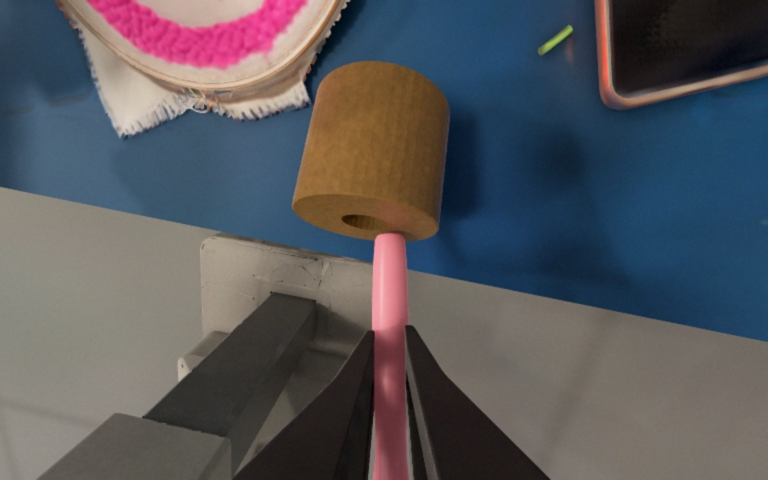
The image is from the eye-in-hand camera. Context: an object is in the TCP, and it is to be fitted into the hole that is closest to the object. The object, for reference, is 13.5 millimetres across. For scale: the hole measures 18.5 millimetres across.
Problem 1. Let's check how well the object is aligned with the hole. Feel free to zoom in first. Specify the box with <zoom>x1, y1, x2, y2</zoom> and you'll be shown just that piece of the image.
<zoom>280, 160, 480, 360</zoom>
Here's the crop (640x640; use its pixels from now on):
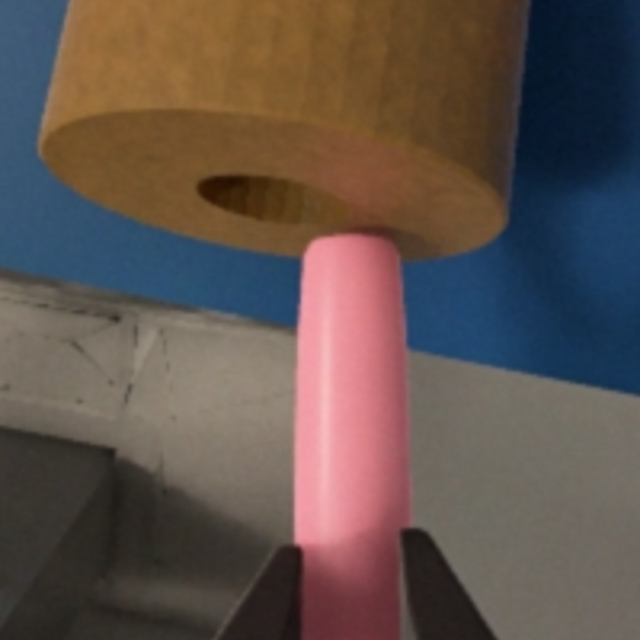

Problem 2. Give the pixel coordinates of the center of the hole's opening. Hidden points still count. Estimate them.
(273, 201)

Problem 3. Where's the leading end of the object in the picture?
(351, 245)

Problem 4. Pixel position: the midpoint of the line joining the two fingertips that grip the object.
(350, 580)

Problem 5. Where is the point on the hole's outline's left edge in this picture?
(195, 189)

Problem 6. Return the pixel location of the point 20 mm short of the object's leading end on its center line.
(352, 409)

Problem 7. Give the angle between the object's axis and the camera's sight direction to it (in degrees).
76

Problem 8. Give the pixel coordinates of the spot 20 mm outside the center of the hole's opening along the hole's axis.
(246, 368)

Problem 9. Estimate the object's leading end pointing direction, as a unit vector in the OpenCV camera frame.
[0.00, -0.97, 0.23]

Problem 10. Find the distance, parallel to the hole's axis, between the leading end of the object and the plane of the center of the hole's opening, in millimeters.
2.7 mm

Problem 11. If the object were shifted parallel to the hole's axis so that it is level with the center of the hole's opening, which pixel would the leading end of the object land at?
(354, 224)

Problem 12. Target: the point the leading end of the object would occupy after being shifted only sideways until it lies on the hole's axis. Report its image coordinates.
(270, 223)

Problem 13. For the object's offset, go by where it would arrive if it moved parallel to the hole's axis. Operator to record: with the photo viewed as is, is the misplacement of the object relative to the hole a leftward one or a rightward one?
Rightward

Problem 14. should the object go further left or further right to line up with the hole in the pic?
further left

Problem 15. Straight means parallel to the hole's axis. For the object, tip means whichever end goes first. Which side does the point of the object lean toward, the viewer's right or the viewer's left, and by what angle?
The viewer's left, 8°

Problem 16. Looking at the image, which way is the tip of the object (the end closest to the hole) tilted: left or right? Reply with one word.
left

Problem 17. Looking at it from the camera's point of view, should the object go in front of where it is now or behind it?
front

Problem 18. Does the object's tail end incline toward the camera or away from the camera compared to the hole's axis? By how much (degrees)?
0°

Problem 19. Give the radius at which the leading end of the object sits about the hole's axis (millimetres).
11.1

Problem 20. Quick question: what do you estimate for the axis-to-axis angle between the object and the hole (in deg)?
8
